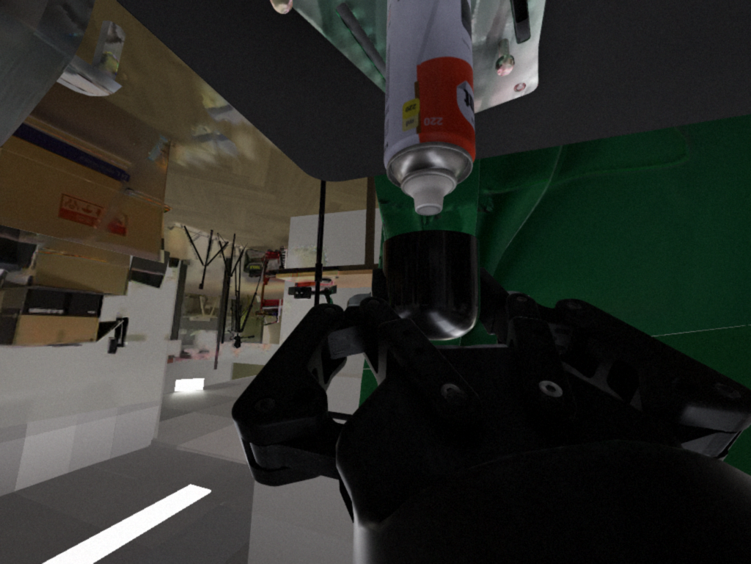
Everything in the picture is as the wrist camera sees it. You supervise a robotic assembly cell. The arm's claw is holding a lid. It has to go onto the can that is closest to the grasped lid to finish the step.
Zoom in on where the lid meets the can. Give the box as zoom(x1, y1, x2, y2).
zoom(350, 140, 530, 320)
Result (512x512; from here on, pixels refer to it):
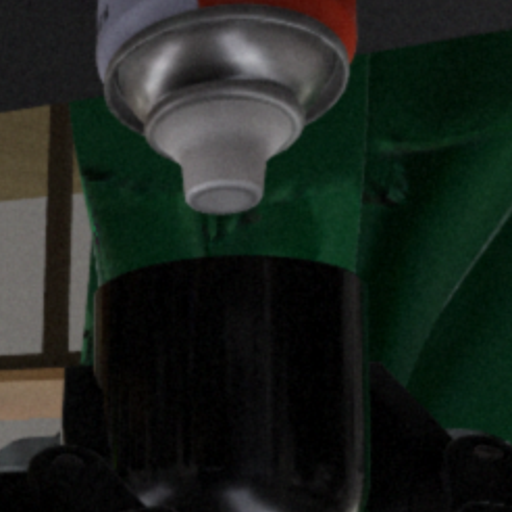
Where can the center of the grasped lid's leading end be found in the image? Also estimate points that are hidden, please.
(226,298)
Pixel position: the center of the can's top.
(223,200)
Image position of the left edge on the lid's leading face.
(95,302)
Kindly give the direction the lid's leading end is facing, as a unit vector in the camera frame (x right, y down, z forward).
[0.02, -0.99, 0.15]
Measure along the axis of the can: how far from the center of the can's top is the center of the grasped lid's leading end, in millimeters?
20 mm
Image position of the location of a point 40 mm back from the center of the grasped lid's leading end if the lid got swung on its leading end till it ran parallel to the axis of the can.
(227,499)
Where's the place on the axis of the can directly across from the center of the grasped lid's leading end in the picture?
(224,296)
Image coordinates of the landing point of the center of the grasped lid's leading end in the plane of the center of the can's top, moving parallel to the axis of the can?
(225,203)
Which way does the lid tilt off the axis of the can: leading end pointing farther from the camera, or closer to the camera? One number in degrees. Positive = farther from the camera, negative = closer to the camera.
0
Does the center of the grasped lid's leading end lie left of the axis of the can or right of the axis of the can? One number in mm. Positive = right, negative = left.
0
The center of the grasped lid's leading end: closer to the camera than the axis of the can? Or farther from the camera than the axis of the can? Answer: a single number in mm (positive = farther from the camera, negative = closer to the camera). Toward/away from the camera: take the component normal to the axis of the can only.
2
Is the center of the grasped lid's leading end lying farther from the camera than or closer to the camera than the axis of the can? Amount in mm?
farther, 2 mm
